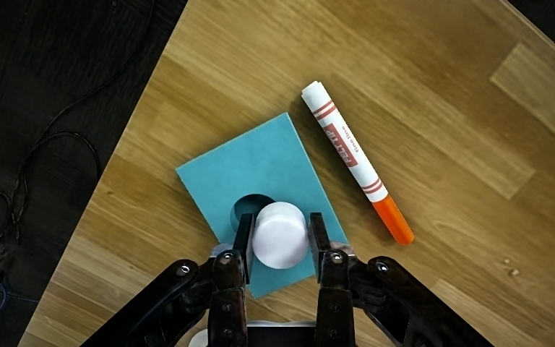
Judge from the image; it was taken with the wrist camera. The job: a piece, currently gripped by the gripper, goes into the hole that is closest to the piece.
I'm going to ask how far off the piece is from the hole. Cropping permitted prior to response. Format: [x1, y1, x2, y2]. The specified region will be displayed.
[200, 130, 360, 290]
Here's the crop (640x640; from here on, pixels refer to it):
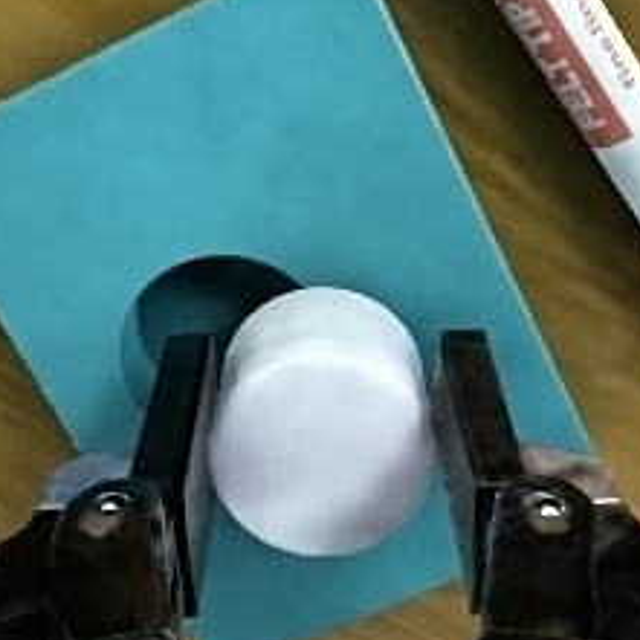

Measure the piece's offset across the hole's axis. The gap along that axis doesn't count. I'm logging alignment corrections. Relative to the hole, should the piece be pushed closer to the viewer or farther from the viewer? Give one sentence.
It should be pushed closer to the viewer.

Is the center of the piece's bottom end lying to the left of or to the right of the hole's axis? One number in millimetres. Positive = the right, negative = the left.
17.0

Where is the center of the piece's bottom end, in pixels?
(322, 380)

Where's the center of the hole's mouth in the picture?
(225, 355)

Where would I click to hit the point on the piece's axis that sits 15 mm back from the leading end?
(322, 424)

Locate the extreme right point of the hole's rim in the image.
(331, 366)

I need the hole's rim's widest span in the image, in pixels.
213 px

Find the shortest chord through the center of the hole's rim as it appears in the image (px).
194 px

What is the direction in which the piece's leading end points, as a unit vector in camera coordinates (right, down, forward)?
[0.02, -0.25, 0.97]

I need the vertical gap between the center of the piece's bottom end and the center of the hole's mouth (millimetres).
1.1 mm

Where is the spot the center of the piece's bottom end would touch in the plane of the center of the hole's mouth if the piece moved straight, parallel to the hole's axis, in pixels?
(322, 377)
